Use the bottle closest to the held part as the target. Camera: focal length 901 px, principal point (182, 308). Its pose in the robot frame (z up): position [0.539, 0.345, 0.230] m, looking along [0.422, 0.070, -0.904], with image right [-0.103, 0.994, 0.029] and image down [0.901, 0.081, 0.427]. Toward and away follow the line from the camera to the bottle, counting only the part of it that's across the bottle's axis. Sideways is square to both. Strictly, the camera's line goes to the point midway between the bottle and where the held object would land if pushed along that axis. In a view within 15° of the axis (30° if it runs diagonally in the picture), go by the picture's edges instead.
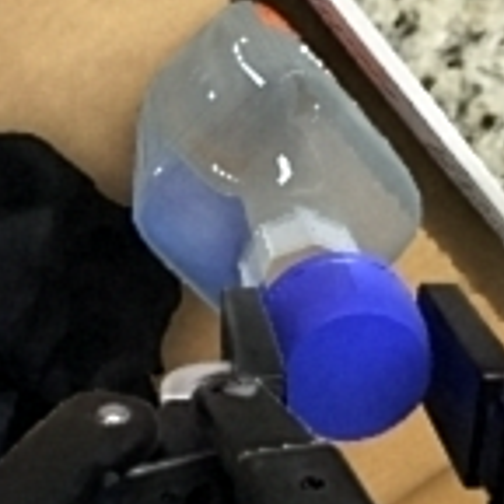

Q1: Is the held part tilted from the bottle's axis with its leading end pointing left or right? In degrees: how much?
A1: left, 1.1 degrees
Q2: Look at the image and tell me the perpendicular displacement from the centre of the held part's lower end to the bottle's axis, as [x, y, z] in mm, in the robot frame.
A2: [-1.2, -2.9, 0.0]
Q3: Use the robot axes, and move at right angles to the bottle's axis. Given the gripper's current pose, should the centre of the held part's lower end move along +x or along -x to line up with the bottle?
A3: -x
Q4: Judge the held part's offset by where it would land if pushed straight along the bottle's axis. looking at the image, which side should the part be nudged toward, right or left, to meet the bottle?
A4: left
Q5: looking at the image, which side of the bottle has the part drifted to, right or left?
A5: right
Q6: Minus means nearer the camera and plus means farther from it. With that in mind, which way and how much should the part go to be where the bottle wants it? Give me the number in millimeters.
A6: -2.5 mm
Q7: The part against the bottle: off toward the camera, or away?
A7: away
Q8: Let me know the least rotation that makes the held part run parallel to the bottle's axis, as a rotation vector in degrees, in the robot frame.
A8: [0, 2, 0]
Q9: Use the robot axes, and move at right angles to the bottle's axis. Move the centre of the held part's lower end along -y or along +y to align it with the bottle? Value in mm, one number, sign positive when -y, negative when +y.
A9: 2.9
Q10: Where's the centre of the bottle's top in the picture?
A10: (310, 296)
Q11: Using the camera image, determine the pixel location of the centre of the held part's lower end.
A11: (332, 325)
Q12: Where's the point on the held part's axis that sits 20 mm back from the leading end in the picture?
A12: (354, 374)
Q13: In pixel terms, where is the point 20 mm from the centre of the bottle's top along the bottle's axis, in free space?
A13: (327, 341)
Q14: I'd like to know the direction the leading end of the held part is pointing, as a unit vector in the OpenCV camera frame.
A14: [-0.04, -0.40, 0.91]
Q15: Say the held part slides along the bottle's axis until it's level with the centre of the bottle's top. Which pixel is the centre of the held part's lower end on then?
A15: (323, 302)
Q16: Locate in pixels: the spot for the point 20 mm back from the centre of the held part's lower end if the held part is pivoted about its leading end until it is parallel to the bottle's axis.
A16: (353, 377)
